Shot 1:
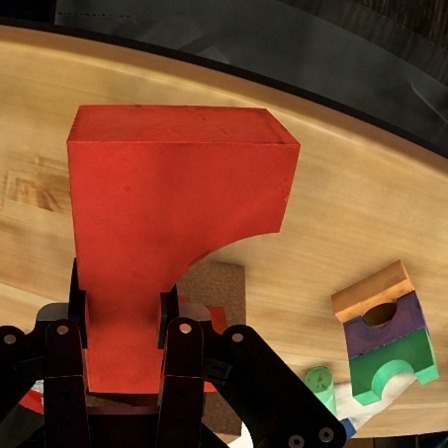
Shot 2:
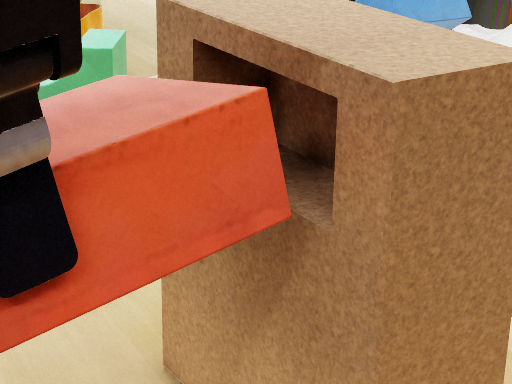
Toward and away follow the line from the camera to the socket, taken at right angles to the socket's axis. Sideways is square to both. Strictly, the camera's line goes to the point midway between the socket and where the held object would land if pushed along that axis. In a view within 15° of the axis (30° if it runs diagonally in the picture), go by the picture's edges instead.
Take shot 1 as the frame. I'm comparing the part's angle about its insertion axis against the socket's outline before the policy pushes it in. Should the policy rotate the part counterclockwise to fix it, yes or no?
No.
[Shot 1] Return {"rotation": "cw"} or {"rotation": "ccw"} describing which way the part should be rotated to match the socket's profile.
{"rotation": "cw"}
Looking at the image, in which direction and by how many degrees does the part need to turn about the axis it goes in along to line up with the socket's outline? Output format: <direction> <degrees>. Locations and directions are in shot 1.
clockwise 10
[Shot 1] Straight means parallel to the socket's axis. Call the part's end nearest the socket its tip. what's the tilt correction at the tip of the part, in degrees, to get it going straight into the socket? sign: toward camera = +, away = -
-6°
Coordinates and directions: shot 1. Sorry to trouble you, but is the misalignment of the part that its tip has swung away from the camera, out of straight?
No
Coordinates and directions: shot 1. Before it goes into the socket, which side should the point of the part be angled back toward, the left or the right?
It should be angled back toward the left.
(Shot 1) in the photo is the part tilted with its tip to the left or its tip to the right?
right
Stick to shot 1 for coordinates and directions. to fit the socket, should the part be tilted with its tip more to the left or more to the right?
left
